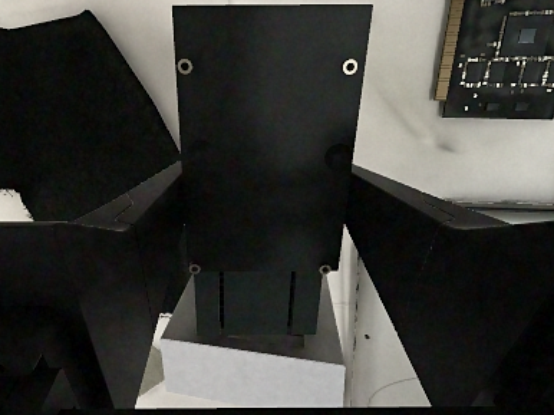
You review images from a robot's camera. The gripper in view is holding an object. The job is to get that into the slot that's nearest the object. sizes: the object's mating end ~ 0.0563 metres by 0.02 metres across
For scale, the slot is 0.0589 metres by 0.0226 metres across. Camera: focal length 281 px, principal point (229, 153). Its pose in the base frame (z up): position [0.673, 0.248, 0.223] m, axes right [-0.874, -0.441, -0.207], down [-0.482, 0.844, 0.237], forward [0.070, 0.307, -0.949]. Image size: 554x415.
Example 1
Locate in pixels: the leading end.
(254, 317)
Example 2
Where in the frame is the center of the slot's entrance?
(250, 321)
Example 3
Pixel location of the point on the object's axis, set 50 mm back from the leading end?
(256, 231)
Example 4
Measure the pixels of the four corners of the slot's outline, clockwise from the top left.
(205, 300), (304, 312), (307, 347), (193, 331)
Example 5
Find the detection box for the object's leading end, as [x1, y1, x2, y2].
[197, 300, 315, 335]
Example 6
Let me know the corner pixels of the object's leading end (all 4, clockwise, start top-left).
(200, 301), (304, 300), (315, 334), (197, 335)
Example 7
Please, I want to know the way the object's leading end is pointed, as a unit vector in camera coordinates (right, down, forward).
[0.01, 0.95, 0.30]
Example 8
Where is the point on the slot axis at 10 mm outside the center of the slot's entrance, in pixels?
(250, 306)
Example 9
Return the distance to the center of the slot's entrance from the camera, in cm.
18.1 cm
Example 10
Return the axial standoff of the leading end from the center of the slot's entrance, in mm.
12.5 mm
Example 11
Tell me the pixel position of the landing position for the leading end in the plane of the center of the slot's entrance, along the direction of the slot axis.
(255, 337)
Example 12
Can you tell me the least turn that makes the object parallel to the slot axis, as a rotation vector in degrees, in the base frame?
[3, 2, 3]
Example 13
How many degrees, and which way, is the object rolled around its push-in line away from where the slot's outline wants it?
12° counterclockwise.
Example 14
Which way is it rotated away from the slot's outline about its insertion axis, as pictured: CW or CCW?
CCW
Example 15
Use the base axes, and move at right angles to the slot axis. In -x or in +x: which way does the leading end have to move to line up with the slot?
+x
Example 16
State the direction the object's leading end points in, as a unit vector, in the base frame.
[-0.44, 0.89, -0.06]
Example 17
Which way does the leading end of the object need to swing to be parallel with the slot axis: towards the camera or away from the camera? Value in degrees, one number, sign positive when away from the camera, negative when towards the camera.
-4
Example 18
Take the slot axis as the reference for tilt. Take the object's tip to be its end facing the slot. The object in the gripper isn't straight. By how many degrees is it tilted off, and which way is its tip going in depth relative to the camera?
4°, tip away from the camera
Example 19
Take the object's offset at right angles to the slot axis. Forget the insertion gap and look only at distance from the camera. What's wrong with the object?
Too close to the camera.
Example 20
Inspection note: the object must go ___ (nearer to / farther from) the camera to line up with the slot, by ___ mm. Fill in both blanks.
Farther from, 9.7 mm
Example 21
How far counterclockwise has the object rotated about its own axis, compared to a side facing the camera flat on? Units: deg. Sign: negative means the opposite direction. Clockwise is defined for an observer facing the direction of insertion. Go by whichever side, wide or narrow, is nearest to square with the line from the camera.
7
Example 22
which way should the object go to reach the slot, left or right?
left
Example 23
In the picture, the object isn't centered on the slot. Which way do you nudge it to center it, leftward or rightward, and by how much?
Leftward, 2.2 mm
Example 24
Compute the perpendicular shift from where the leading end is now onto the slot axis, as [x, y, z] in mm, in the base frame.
[3.1, 1.8, -9.3]
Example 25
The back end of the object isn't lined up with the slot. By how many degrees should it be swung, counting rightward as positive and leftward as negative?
-2°
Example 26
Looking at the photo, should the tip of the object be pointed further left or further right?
It should be pointed further right.
